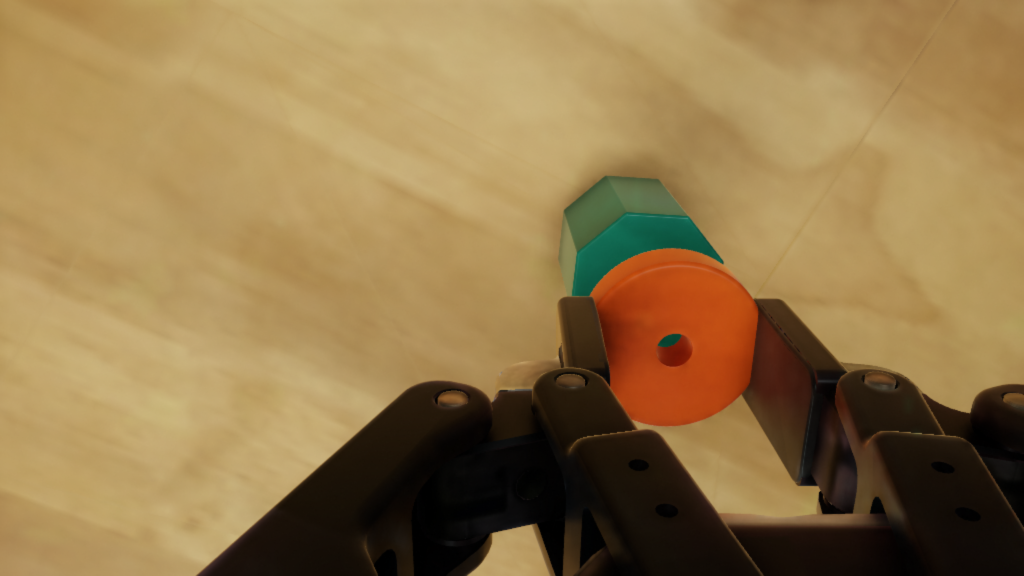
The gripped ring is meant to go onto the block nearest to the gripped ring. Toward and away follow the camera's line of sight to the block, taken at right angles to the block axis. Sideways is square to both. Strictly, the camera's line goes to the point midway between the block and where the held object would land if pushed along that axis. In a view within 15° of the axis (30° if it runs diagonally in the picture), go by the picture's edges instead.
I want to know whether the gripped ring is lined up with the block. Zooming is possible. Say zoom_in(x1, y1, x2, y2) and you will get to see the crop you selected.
zoom_in(450, 100, 830, 480)
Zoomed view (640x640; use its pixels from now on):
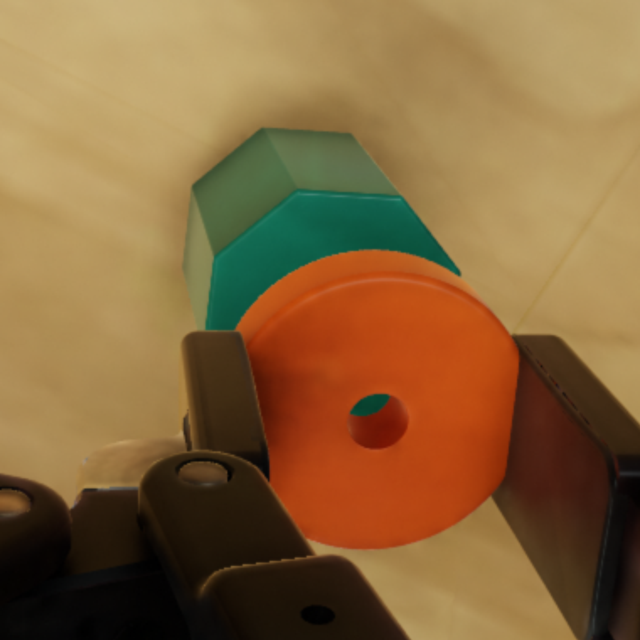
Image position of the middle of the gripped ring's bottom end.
[361, 386]
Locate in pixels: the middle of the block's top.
[330, 313]
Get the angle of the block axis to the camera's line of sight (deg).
24°
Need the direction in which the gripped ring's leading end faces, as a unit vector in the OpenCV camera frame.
[-0.01, -0.35, 0.94]
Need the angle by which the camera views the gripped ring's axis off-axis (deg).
26°
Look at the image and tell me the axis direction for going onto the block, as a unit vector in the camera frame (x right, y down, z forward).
[-0.03, -0.37, 0.93]
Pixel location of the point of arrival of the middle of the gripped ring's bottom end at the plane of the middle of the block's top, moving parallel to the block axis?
[318, 298]
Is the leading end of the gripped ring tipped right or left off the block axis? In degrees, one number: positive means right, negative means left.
+1
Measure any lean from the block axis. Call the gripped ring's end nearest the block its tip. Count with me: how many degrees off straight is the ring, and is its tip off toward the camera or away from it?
2 degrees, away from the camera.
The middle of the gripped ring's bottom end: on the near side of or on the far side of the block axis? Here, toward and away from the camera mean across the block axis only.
near side
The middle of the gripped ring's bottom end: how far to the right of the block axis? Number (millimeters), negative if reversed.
-0.6
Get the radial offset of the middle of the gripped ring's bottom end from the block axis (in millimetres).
3.1 mm
